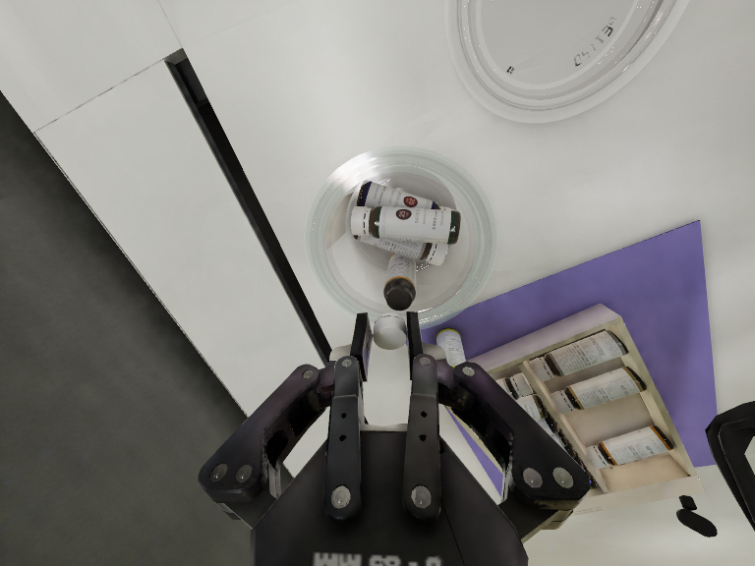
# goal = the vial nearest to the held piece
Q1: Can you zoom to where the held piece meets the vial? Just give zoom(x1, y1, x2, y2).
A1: zoom(340, 270, 440, 370)
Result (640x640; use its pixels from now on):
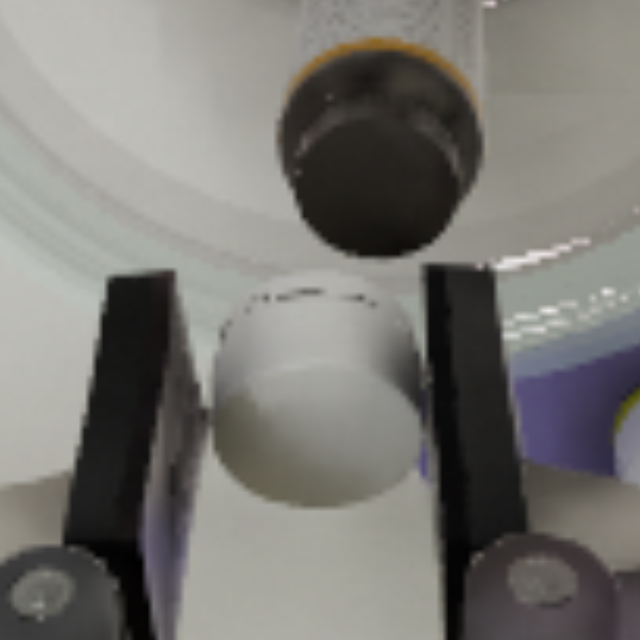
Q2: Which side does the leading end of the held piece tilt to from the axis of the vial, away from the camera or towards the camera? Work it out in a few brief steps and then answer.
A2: Leading end at [317, 343]
10 mm back along its center line: [317, 414]
If it were straight, that would be at [309, 401]
The difference has a component of 12.0 px away from the camera
At about 8.01 px/mm, that's 12.0 / 8.01 = 1.5 mm
Its rear end leans asin(1.5 / 10) = 9° that way, so its leading end points towards the camera
Answer: Towards
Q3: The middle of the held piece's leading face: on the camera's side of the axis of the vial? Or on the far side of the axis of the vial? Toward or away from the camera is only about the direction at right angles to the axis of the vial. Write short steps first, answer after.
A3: Leading end at [317, 343], vial at [375, 190]
Gap along the axis ≈ 16.9 mm
Pushed straight on, it lands at [329, 255]
Its miss has a component of 70.2 px away from the camera
Scale that way ≈ 7.59 px/mm
Offset = 70.2 / 7.59 = 9.2 mm
Answer: Far side
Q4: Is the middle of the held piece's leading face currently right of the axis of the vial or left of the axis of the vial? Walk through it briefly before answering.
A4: Leading end at [317, 343], vial at [375, 190]
Gap along the axis ≈ 16.9 mm
Pushed straight on, it lands at [329, 255]
Its miss has a component of 38.8 px left
Scale that way ≈ 8.95 px/mm
Offset = 38.8 / 8.95 = 4.3 mm
Answer: Left
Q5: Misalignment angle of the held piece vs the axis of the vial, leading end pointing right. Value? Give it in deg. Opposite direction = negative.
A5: -5
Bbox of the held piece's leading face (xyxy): [218, 269, 415, 411]
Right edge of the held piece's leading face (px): [416, 348]
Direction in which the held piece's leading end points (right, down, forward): [0.03, -0.59, 0.81]
